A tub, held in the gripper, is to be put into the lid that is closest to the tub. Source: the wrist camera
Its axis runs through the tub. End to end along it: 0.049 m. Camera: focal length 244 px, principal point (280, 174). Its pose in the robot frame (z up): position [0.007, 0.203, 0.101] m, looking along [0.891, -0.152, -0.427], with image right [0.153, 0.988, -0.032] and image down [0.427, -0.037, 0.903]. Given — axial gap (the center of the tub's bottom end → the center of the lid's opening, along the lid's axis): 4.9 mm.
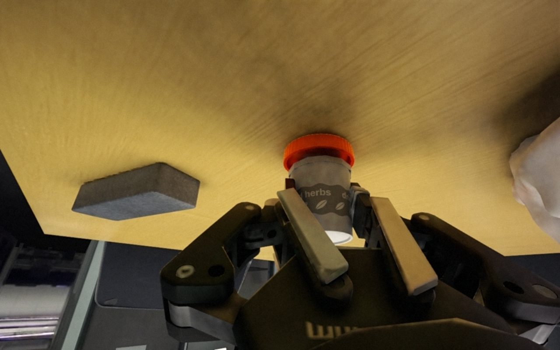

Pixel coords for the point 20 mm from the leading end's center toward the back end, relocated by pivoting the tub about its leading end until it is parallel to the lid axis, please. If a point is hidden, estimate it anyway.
(320, 197)
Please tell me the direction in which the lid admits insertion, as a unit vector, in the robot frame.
[0.00, 0.00, -1.00]
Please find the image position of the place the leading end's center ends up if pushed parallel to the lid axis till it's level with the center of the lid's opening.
(319, 166)
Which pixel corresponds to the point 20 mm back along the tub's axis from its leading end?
(320, 197)
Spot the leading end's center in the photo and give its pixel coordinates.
(319, 172)
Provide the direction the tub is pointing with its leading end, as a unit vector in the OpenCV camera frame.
[0.02, -0.87, 0.49]
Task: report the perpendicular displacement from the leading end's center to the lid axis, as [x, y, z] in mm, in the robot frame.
[-3.3, -0.6, 0.0]
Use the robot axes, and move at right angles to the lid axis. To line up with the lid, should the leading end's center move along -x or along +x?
-x
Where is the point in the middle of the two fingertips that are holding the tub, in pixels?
(319, 192)
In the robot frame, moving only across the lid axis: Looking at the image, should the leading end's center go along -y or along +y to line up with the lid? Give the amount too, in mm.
0.6 mm -y
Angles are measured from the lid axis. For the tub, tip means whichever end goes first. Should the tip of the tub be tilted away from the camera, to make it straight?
No
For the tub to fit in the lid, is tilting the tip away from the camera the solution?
No
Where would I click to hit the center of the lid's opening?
(318, 164)
